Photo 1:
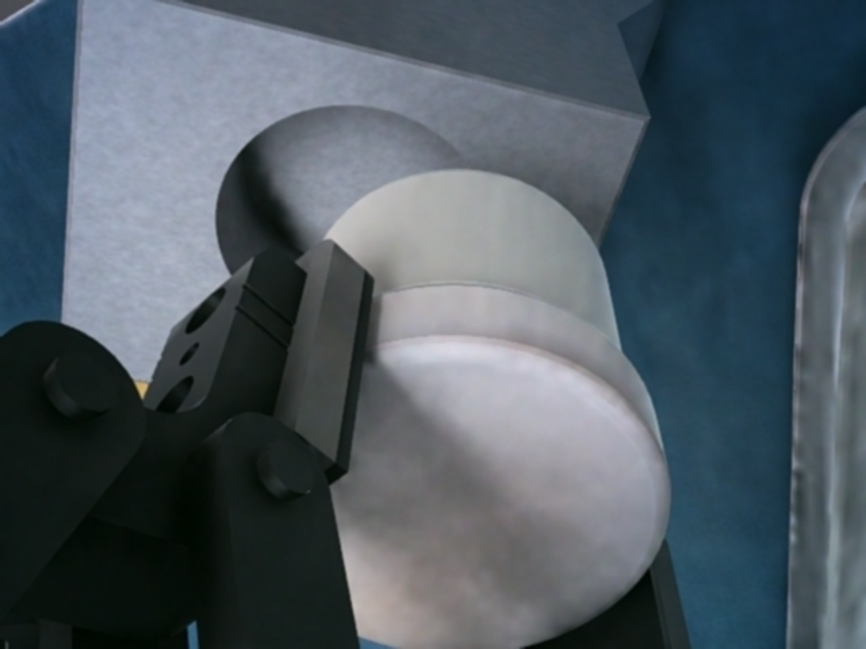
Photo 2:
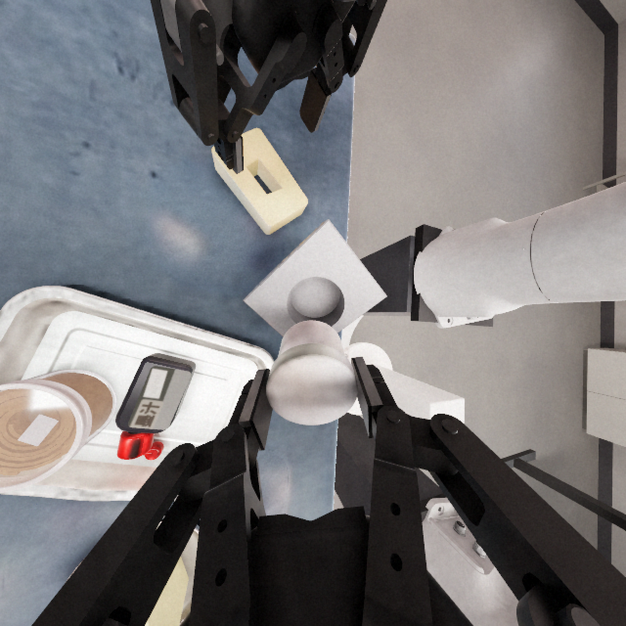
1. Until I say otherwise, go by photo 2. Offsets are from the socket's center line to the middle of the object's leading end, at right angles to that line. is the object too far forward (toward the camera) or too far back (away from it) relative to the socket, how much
too far back, 21 mm
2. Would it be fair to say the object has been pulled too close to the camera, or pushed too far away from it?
pushed
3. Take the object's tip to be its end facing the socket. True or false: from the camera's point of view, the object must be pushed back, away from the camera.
False
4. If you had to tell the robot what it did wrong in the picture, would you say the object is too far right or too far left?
I'd say it's too far left.
